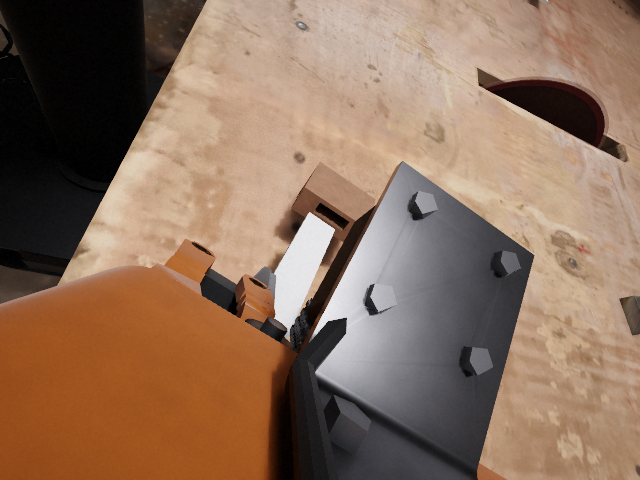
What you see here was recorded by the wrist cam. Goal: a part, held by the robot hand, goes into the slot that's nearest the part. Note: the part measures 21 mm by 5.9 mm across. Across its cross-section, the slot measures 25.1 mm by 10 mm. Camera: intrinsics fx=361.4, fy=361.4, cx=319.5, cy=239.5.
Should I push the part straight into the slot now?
Not yet. Tilt the part's rear end 3° toward the camera, pivoting on its leading end. Move the part 5.3 mm right and 1.8 mm away from the camera. Then guide it straight in.
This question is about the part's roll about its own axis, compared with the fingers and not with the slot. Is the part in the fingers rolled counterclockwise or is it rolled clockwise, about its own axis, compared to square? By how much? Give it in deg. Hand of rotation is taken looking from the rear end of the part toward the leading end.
0°
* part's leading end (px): (320, 223)
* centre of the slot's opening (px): (331, 217)
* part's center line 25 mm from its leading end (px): (308, 245)
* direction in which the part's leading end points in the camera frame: [0.28, -0.59, 0.76]
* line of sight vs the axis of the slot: 33°
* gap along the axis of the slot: 15.5 mm
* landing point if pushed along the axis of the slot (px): (325, 212)
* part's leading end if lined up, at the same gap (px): (326, 228)
